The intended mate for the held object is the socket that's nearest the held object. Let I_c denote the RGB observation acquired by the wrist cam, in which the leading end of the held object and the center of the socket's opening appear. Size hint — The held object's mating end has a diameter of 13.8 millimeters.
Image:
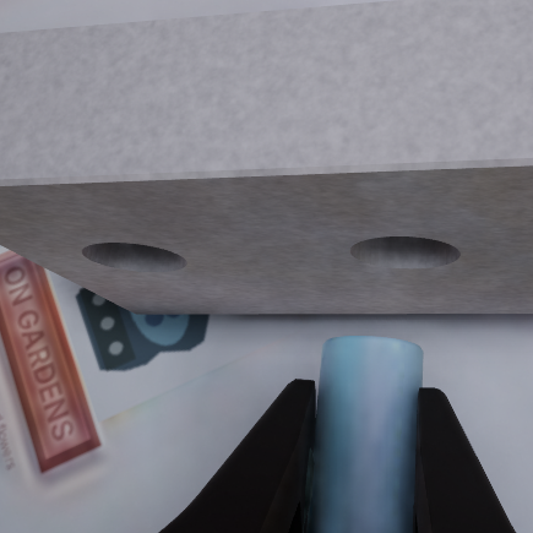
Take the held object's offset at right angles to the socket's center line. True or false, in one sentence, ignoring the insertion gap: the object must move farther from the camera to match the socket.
False, it must not move farther from the camera.

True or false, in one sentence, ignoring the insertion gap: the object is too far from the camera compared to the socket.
True, it is too far from the camera.

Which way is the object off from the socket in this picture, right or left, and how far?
Left, 4 mm

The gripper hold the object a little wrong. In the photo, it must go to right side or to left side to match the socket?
Right side

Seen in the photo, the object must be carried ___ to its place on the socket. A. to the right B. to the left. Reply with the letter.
A
